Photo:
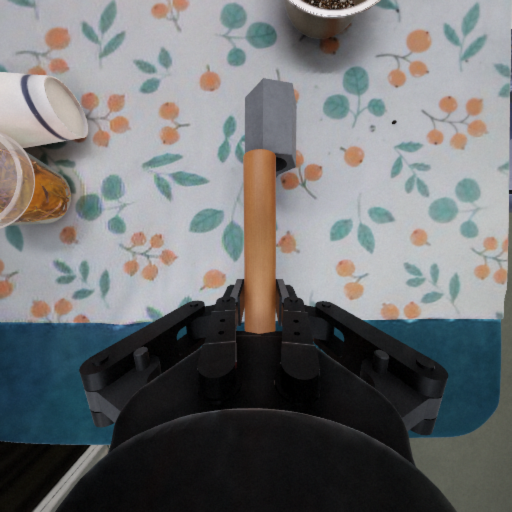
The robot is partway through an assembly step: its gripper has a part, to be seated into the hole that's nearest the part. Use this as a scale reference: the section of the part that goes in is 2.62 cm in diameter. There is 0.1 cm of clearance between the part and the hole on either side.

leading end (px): [259, 156]
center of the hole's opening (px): [270, 165]
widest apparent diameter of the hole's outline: 32 px
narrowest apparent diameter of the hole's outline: 15 px
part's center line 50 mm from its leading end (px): [259, 221]
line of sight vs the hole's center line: 65°
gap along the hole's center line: 1.7 mm
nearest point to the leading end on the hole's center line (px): [270, 167]
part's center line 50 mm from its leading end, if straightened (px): [259, 221]
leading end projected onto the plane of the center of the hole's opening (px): [259, 154]

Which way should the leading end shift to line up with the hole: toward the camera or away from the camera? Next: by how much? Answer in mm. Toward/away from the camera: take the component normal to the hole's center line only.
away, 18.7 mm

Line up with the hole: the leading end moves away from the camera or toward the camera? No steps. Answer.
away

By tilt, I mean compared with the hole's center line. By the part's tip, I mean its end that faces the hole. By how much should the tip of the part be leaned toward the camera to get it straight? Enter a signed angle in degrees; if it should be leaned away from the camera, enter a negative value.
-5°

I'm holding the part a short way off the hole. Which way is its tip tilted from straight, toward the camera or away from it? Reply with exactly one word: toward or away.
toward

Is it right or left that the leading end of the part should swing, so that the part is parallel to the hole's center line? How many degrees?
0°
